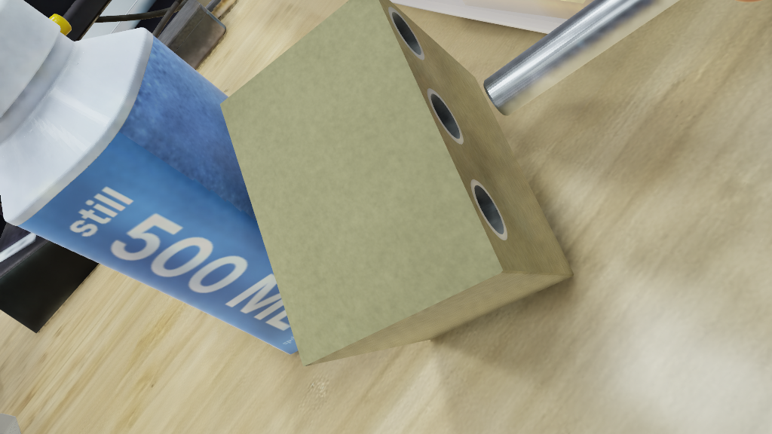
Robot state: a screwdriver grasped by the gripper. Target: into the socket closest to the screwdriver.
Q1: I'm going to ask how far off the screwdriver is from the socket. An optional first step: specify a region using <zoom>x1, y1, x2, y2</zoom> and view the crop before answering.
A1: <zoom>380, 0, 660, 280</zoom>
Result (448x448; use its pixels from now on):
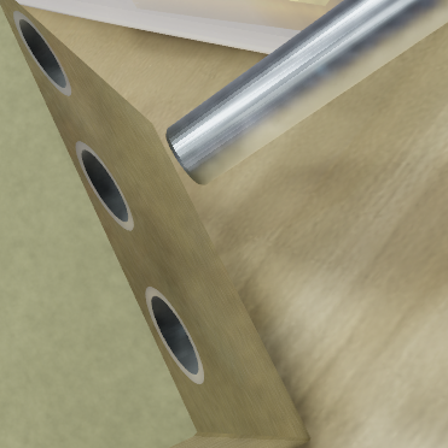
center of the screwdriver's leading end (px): [183, 158]
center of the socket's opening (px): [105, 185]
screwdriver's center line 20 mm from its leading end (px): [304, 74]
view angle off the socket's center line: 77°
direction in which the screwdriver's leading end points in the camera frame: [-0.74, 0.49, 0.45]
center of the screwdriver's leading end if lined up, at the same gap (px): [168, 145]
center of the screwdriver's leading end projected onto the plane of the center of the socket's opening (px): [122, 196]
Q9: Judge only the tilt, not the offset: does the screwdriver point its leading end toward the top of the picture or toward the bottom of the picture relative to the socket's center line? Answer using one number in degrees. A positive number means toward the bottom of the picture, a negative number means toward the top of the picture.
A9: 3
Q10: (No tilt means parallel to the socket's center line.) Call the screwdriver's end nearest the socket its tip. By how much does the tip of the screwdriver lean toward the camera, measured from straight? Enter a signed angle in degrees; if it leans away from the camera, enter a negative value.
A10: -3°
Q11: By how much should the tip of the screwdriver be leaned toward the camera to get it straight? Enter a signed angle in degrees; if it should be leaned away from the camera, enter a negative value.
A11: 3°
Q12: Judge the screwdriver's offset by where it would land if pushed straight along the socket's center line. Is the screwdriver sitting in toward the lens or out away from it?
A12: out
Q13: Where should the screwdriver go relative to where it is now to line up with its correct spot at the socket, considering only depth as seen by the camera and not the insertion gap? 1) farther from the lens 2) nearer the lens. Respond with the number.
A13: 2
